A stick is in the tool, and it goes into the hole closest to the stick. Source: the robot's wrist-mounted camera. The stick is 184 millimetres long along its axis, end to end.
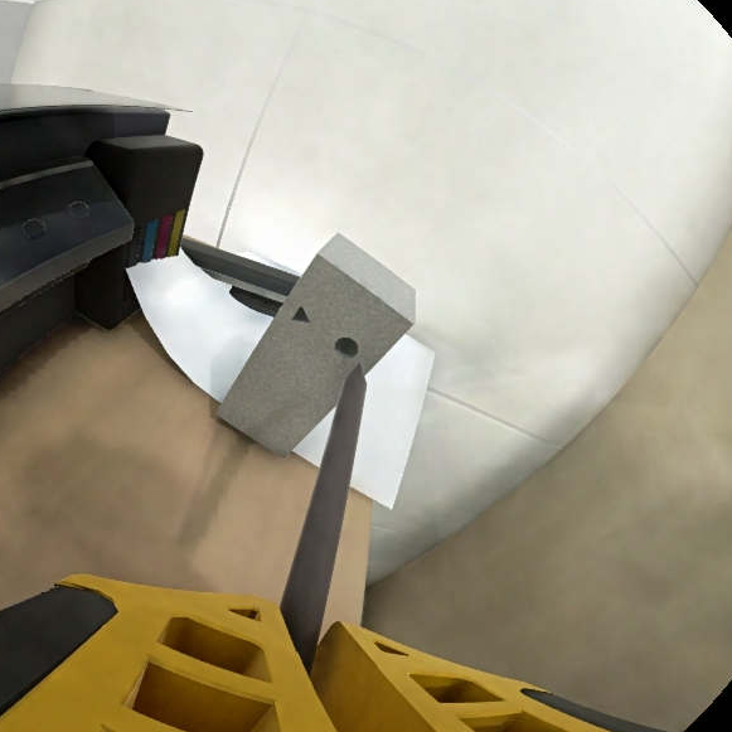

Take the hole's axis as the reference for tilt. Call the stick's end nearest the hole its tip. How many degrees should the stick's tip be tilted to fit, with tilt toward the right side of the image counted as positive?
2°
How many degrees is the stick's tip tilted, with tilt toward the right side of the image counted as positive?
-2°
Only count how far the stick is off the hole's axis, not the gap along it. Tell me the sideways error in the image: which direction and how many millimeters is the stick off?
Right, 6.8 mm
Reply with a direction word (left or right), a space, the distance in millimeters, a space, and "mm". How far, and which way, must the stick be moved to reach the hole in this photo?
left 6.8 mm
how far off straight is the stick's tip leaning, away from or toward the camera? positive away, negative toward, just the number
+3°
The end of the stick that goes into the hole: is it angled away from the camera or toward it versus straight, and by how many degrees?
Away from the camera, 3°
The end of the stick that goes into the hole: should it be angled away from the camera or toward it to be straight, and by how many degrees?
Toward the camera, 3°
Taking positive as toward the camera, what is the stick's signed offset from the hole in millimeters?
+2.4 mm
